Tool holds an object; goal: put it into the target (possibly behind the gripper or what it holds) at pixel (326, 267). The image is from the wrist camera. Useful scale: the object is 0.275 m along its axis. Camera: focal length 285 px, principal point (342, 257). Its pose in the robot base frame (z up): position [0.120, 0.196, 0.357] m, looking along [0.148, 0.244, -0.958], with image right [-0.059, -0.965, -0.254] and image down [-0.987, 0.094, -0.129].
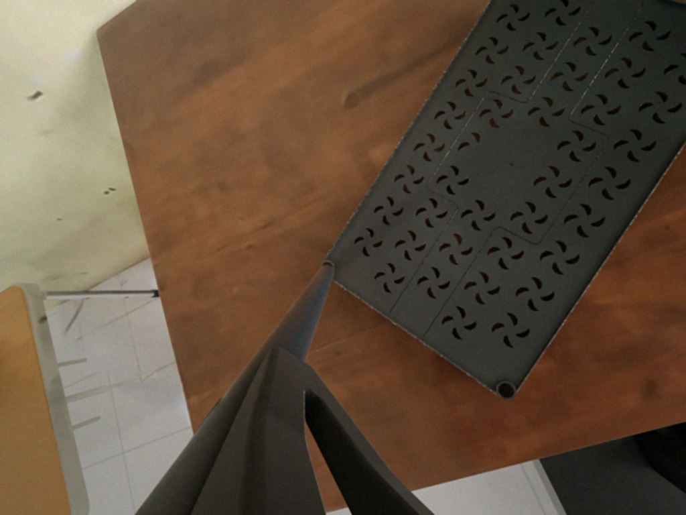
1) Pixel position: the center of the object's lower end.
(327, 270)

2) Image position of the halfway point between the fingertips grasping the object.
(265, 383)

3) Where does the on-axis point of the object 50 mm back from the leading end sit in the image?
(323, 278)

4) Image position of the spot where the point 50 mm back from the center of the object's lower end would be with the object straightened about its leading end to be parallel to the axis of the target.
(310, 265)

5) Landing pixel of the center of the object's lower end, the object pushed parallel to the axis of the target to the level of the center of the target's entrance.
(329, 271)

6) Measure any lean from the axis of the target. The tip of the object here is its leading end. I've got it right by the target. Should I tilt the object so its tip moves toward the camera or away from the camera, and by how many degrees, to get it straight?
Tip toward the camera, 17°

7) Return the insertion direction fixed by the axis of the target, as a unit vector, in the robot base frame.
[0.00, 0.00, -1.00]

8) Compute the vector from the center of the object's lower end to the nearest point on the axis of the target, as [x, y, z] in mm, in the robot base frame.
[4.2, 3.5, 0.0]

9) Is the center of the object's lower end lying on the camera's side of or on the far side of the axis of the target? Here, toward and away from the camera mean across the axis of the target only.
camera's side

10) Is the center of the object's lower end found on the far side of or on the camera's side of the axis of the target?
camera's side

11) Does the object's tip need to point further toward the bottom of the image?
Yes

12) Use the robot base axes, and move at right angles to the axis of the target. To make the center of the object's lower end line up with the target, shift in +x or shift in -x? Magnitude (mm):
+x, 4.2 mm
